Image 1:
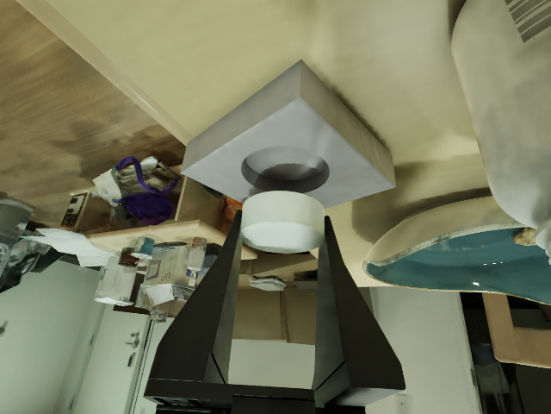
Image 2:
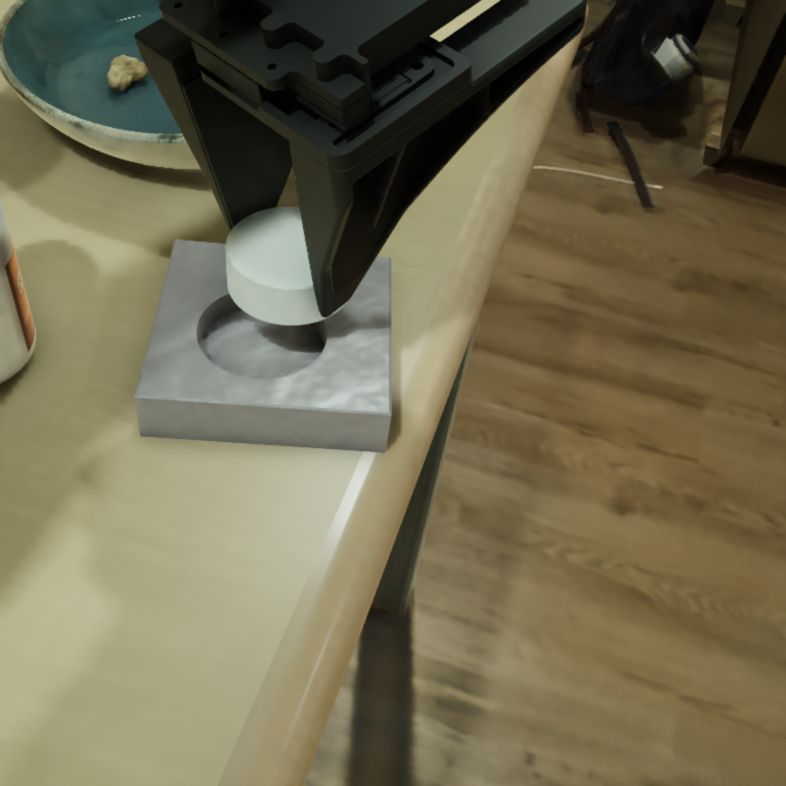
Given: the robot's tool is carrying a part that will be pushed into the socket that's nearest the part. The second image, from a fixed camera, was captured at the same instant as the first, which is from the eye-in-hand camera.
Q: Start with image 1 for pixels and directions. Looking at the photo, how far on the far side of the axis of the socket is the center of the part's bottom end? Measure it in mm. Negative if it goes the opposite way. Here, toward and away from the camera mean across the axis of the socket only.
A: 13

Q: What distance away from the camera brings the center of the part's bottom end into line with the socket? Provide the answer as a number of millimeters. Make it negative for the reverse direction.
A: -13

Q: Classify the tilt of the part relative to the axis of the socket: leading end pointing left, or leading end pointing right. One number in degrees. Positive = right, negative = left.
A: -1

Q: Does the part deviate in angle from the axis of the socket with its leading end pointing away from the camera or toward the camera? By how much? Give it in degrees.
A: Away, 1°
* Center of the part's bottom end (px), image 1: (283, 210)
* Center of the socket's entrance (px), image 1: (284, 173)
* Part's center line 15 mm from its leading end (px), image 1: (281, 236)
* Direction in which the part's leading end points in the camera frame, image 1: [0.06, -0.89, 0.45]
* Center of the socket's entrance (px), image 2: (262, 331)
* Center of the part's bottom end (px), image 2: (290, 282)
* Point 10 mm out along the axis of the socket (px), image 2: (262, 310)
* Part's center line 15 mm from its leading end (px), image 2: (290, 249)
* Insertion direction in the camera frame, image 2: [-0.11, 0.67, 0.74]
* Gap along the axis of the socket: 16 mm
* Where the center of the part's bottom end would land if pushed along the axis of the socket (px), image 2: (289, 314)
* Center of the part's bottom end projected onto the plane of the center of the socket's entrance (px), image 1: (284, 186)

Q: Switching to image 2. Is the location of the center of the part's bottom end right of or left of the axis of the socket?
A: Right

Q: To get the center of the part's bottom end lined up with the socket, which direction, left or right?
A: Left
